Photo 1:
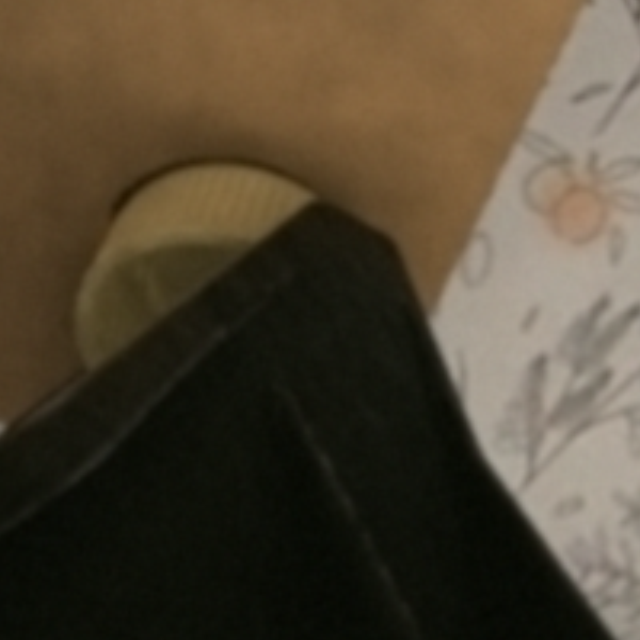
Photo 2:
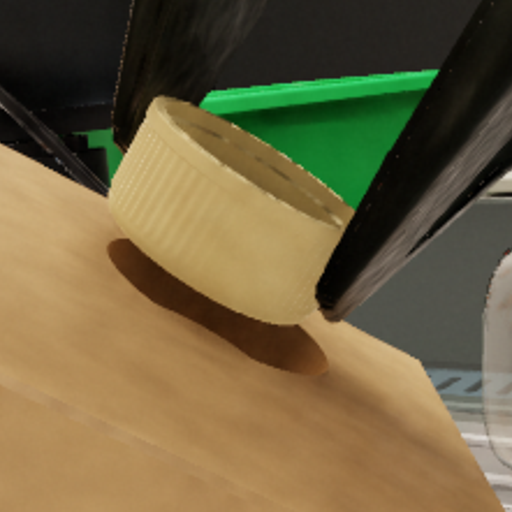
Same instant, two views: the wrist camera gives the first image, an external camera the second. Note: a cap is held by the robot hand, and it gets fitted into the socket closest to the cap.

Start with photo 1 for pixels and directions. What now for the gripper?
Tilt the cap's tail end 3° right and 2° closer to the camera, pivoting on its leading end. Move the cap 1.1 mm left and 4.1 mm farther from the camera. Then guide it straight in.
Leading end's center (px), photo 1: (238, 267)
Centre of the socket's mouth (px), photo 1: (228, 271)
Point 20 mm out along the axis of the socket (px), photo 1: (201, 388)
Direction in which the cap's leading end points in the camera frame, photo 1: [0.18, -0.54, 0.82]
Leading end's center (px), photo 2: (206, 260)
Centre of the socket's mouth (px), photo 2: (219, 304)
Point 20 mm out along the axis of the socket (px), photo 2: (300, 160)
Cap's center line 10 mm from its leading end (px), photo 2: (248, 190)
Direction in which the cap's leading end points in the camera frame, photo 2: [-0.49, 0.74, 0.46]
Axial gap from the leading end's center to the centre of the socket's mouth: 4.0 mm
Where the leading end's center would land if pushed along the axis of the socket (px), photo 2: (191, 288)
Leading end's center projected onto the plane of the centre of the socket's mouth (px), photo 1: (243, 246)
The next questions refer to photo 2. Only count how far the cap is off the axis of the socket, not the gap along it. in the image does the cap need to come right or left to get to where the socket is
right
